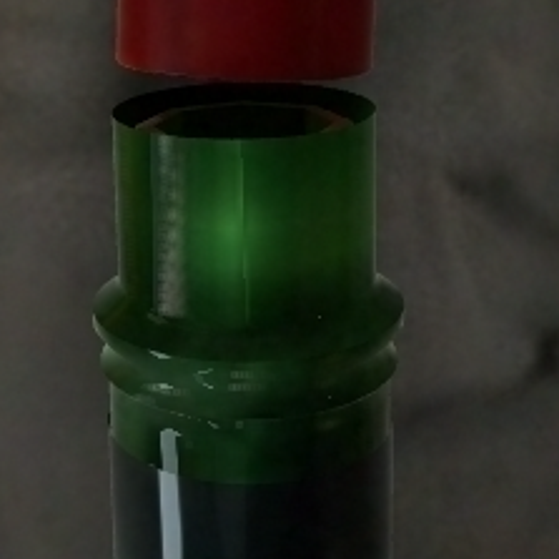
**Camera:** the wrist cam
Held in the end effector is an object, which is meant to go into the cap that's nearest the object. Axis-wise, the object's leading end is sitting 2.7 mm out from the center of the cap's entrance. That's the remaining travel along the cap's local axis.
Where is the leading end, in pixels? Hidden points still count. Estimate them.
[243, 107]
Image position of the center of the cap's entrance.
[243, 63]
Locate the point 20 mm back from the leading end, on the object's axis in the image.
[247, 329]
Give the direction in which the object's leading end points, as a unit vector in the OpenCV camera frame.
[-0.03, -0.98, -0.20]
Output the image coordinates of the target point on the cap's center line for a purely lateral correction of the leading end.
[242, 92]
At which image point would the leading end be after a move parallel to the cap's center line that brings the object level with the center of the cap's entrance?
[244, 76]
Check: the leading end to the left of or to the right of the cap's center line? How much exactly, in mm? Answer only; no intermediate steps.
0 mm
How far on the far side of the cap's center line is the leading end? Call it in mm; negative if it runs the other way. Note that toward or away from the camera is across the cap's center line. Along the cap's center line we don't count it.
-9
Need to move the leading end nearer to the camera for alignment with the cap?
No
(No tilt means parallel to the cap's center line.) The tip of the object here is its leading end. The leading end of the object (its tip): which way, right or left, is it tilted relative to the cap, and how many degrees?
Left, 3.1°
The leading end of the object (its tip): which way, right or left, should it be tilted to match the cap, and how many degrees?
Right, 3.1°
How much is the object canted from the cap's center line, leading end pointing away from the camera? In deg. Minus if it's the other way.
-3.5
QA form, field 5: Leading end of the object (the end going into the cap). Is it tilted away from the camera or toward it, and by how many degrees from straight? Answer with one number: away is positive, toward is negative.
-3.5°
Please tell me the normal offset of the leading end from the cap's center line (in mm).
9 mm
